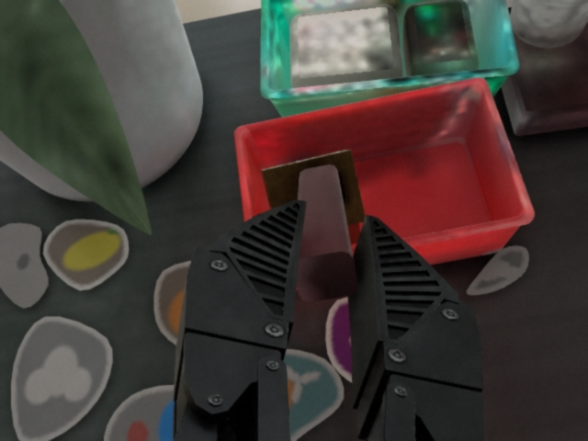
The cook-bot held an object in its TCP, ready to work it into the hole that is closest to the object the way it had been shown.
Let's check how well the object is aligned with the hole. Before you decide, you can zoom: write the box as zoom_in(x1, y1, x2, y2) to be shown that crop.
zoom_in(250, 110, 370, 230)
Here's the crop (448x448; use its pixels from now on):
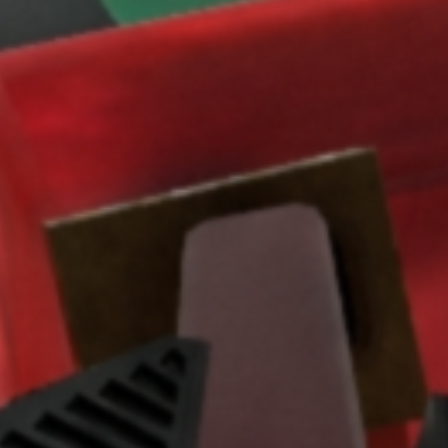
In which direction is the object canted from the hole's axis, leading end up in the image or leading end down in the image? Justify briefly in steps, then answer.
Leading end at [260, 268]
50 mm back along its center line: [267, 391]
If it were straight, that would be at [327, 283]
The difference has a component of 108.1 px down in the image
At about 8.86 px/mm, that's 108.1 / 8.86 = 12.2 mm
Its rear end leans asin(12.2 / 50) = 14° that way, so its leading end points up in the image
Answer: up
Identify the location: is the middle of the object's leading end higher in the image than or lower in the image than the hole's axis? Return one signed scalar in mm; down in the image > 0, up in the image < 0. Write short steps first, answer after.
Leading end at [260, 268], hole at [284, 307]
Gap along the axis ≈ 4.1 mm
Pushed straight in, it lands at [256, 267]
Its miss has a component of 39.5 px up in the image
Scale that way ≈ 7.29 px/mm
Offset = 39.5 / 7.29 = 5.4 mm
Answer: -5.4
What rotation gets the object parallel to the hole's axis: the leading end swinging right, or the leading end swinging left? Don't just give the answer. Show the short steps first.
Leading end at [260, 268]
50 mm back along its center line: [267, 391]
If it were straight, that would be at [327, 283]
The difference has a component of 56.0 px left
At about 8.69 px/mm, that's 56.0 / 8.69 = 6.4 mm
Its rear end leans asin(6.4 / 50) = 7° that way, so its leading end points right
Answer: left
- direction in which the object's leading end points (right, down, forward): [0.03, -0.34, 0.94]
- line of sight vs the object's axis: 16°
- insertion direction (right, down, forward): [-0.11, -0.10, 0.99]
